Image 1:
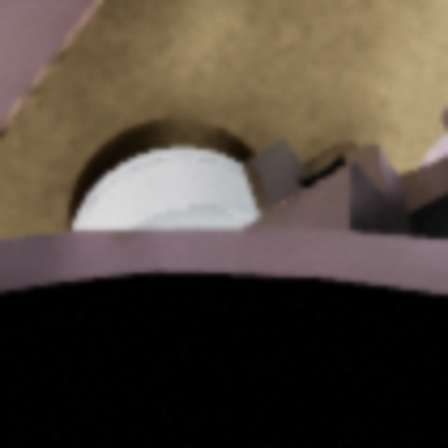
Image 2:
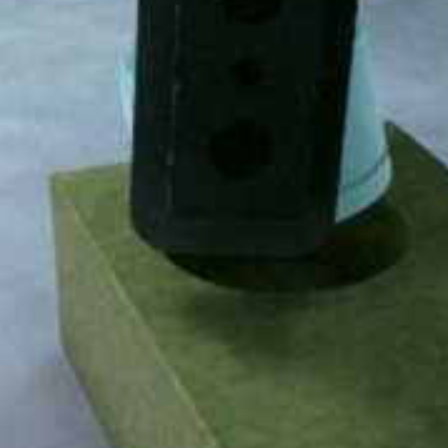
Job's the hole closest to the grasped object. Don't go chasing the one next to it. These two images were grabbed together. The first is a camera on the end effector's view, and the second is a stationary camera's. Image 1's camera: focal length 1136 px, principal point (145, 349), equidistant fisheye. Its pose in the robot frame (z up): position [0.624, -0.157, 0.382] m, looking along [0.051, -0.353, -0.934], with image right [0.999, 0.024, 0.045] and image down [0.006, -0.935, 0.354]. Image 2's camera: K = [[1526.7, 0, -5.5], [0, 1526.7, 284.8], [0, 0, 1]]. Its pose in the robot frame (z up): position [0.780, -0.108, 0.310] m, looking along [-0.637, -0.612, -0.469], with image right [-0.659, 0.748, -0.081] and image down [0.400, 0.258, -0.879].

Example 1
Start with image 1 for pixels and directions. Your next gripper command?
Swing the grasped object's rear end 10° closer to the camera, pivoting on its leading end. Move the grasped object 2.1 mm closer to the camera. Then guide it straight in.
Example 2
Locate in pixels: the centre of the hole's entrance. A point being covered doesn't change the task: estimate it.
(174, 223)
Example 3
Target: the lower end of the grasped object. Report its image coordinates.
(177, 247)
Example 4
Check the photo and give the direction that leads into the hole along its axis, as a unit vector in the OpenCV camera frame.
[-0.05, -0.35, 0.93]
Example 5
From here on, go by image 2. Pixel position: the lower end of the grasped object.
(266, 193)
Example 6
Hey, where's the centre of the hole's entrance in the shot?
(282, 233)
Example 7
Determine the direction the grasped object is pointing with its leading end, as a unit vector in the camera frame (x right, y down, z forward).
[0.24, 0.89, 0.39]
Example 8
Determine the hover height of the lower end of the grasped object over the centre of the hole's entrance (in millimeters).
4.9 mm
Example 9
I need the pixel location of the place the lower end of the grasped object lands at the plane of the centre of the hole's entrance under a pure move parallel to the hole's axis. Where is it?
(266, 229)
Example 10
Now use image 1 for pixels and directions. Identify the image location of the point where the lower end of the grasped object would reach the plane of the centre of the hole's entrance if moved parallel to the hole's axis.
(175, 238)
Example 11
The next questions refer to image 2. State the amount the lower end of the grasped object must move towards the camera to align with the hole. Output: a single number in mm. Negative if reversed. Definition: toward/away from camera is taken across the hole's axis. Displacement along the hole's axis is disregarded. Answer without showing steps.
1.0
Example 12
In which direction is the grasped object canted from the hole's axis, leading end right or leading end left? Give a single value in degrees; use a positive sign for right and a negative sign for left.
10
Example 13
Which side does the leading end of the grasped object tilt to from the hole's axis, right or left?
Right
